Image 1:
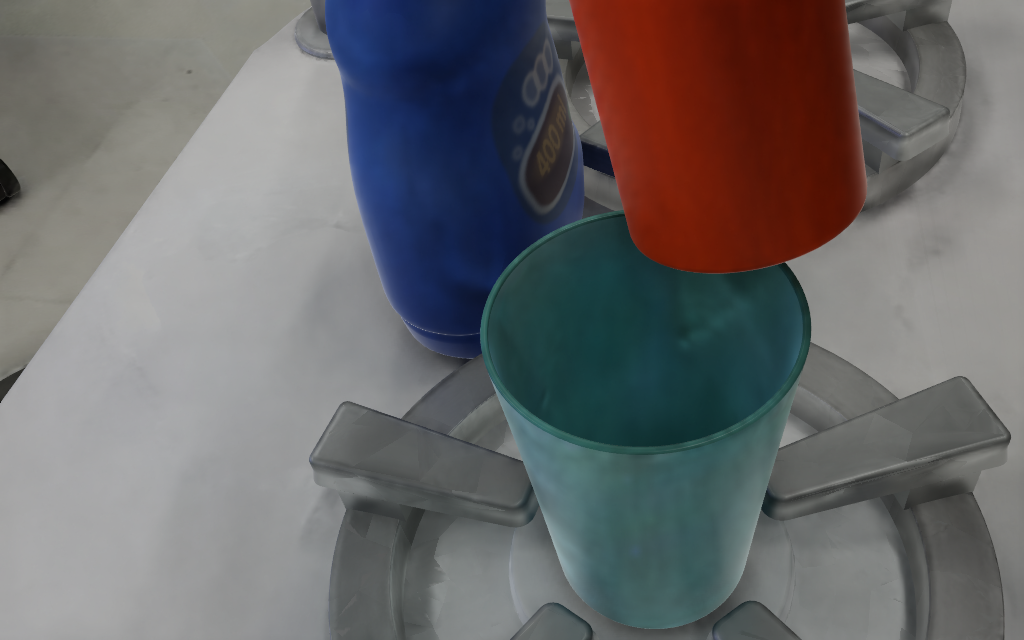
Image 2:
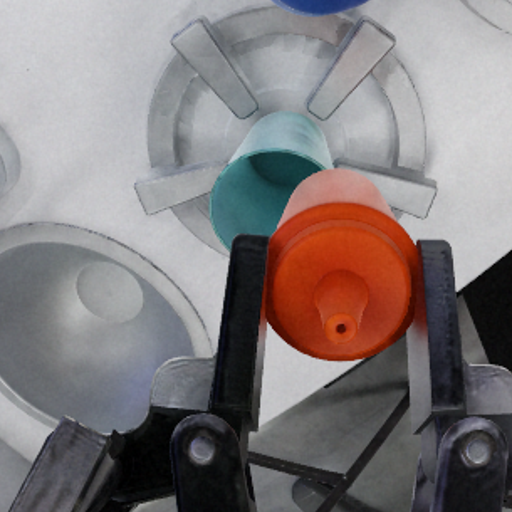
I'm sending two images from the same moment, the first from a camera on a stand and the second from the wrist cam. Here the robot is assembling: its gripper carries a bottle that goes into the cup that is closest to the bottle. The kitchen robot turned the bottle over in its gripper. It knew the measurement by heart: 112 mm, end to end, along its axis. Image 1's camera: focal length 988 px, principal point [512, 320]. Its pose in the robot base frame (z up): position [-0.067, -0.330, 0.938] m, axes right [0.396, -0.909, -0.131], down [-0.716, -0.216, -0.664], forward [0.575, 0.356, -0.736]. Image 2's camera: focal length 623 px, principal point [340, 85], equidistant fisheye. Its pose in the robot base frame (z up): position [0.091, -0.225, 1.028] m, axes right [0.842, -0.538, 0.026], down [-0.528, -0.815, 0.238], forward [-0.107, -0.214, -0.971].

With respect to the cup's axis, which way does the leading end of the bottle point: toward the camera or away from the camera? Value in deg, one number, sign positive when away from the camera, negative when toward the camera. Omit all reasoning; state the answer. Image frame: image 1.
-12
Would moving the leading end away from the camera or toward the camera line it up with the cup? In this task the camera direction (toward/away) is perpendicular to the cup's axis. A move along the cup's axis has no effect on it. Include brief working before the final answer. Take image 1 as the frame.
Image 1: leading end at [745, 210], cup at [641, 317]
Image 2: leading end at [336, 218], cup at [276, 212]
Let g be the gap along the axis, d the offset away from image 1's camera, and s the offset to the right in image 1
s ≈ 15.2 mm
In image 1 it looks 15.2 mm out along the axis: 0.67 g + 0.74 d - 0.06 s = 15.2
In image 2 it looks -1.2 mm out along the axis: 0.43 g - 0.77 d + 0.46 s = -1.2
Solving: g = 7.6 mm, d = 14.9 mm
=> Toward
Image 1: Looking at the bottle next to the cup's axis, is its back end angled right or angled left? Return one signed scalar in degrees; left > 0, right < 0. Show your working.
Leading end at [745, 210]
30 mm back along its center line: [708, 19]
If it were straight, that would be at [755, 35]
The difference has a component of 45.6 px left
At about 7.82 px/mm, that's 45.6 / 7.82 = 5.8 mm
Its back end leans asin(5.8 / 30) = 11° that way, so its leading end points right
=> 11
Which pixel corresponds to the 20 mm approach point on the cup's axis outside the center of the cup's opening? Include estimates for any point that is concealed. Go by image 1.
[636, 218]
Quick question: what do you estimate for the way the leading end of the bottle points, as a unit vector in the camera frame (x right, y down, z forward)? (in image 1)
[0.29, 0.79, 0.53]
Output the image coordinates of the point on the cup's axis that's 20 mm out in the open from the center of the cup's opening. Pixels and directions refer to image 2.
[272, 238]
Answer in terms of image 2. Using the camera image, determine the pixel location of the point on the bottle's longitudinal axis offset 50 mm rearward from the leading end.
[338, 249]
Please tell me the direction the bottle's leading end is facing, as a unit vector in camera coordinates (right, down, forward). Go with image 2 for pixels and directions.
[-0.02, 0.05, 1.00]
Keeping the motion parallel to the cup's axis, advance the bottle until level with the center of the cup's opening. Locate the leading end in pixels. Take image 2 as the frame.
[336, 209]
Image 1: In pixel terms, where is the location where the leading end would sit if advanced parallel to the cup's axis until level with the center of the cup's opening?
[743, 247]
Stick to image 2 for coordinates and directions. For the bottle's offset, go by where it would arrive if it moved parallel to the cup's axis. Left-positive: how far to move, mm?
21.0 mm
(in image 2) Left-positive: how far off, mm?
-21.0 mm
